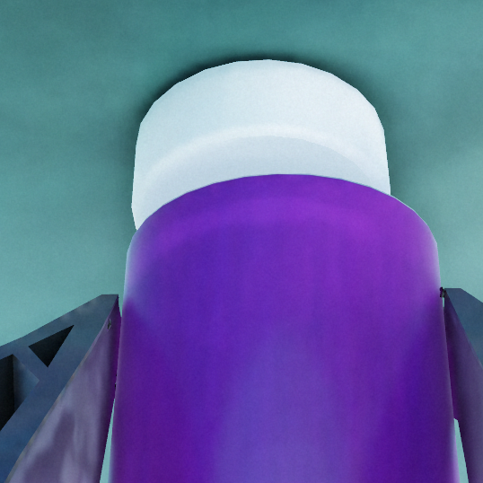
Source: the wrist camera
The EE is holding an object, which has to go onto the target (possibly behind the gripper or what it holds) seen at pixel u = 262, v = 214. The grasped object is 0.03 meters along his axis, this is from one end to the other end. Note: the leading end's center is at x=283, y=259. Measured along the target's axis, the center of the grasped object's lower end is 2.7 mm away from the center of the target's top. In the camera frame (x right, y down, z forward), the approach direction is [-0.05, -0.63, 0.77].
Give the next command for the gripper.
Swing the object's rear end 6 degrees nearer to the camera, pivoting on its leading end. Shift the object 0.0017 m to the left and 0.0030 m nearer to the camera. Then push it straight on.
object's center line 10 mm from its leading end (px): x=283, y=366
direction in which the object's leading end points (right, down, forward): [-0.03, -0.71, 0.71]
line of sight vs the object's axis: 59 degrees
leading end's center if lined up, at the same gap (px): x=263, y=239
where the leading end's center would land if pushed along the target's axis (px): x=282, y=234
